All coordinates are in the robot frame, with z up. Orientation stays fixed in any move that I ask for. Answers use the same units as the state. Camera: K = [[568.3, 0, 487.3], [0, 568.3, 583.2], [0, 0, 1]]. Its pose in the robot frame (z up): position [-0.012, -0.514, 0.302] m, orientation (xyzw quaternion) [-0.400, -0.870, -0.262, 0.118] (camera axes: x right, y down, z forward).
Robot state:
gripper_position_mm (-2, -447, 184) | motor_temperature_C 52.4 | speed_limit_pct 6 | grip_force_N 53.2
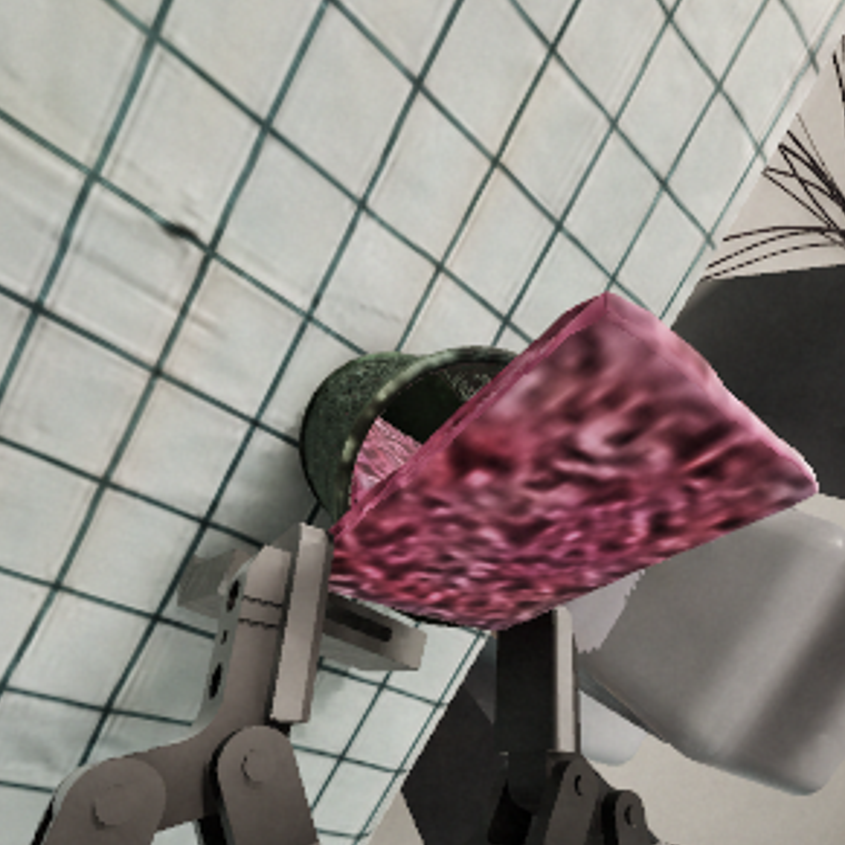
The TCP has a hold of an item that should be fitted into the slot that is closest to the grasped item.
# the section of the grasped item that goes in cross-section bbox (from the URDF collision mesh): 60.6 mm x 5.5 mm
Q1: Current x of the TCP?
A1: -2 mm

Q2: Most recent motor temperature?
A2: 52.4 C

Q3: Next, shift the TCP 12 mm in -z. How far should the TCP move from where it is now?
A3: (0, 0, -12)
